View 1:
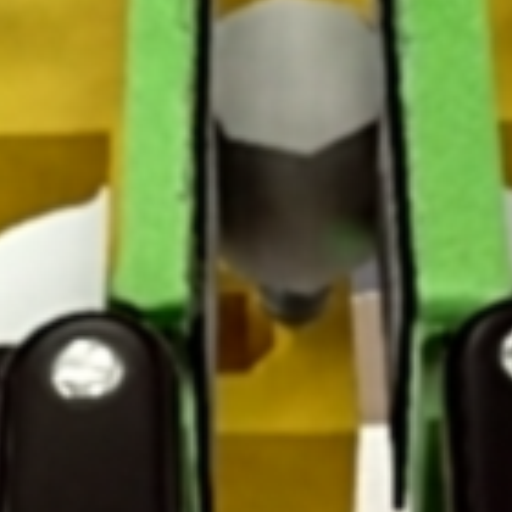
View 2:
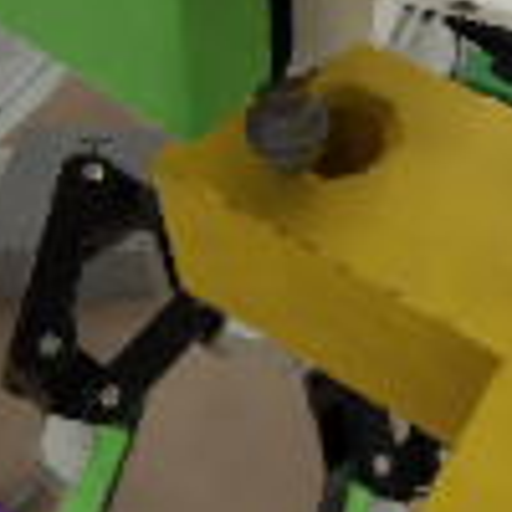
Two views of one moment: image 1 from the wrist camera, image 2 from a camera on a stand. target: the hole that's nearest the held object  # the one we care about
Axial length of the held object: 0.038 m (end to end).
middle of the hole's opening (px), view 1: (228, 322)
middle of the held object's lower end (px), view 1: (294, 315)
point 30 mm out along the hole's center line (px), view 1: (223, 116)
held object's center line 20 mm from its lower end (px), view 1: (293, 194)
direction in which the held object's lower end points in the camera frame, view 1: [0.00, 0.70, 0.71]
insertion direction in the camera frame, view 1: [-0.01, 0.75, 0.66]
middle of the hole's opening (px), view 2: (337, 130)
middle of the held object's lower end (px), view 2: (292, 163)
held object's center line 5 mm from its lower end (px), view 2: (286, 123)
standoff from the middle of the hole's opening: 1.4 mm
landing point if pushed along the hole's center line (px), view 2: (293, 173)
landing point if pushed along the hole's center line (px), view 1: (294, 323)
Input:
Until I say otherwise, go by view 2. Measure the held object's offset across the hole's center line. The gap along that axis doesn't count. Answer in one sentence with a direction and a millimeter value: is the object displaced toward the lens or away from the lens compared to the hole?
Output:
It is displaced 4.8 mm toward the lens.
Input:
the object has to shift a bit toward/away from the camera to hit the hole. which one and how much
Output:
away, 4.8 mm
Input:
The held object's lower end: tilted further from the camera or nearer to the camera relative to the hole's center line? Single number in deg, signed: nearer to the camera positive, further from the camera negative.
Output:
3
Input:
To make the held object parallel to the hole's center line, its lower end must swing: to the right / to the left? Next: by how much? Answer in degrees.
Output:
3° left
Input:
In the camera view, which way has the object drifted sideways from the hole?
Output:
To the left
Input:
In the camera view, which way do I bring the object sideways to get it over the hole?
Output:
To the right
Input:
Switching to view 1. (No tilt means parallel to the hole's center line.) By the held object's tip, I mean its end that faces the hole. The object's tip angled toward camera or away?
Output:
away
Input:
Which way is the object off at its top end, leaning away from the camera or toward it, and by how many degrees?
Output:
Toward the camera, 4°
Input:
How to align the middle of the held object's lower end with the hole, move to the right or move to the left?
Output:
left
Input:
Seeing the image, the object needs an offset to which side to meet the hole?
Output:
The left
